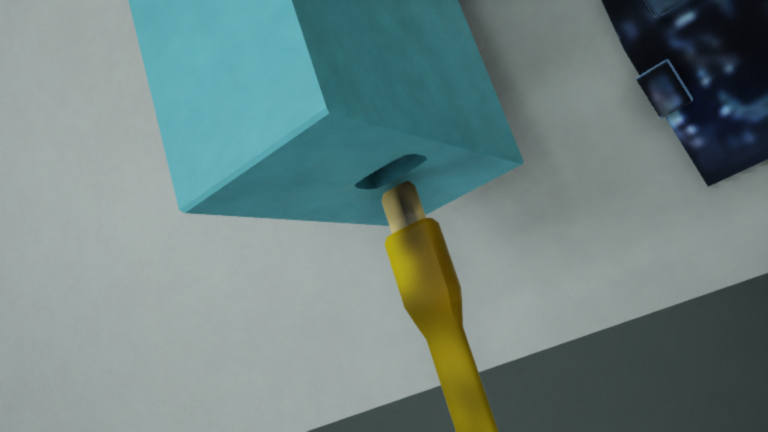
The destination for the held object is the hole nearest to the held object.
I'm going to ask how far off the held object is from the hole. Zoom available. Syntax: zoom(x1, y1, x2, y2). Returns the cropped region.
zoom(270, 80, 590, 400)
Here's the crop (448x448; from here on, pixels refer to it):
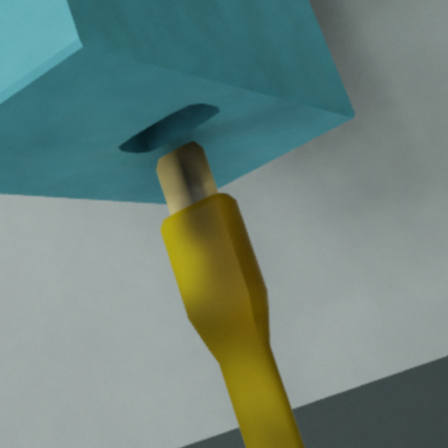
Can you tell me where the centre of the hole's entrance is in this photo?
(168, 129)
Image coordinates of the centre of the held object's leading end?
(176, 151)
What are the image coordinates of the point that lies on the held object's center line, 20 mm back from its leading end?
(232, 318)
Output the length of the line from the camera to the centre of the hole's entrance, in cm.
10.2 cm
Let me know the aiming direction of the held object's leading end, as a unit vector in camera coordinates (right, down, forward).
[-0.29, -0.91, 0.28]
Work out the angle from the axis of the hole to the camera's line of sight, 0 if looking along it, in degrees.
71
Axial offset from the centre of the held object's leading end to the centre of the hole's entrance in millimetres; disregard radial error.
1.2 mm
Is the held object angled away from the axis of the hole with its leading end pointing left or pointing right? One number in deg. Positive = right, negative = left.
+1
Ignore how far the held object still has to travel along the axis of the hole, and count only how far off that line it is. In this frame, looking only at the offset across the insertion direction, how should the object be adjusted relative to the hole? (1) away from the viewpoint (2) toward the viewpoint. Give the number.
2
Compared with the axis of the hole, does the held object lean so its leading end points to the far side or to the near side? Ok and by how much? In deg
0°
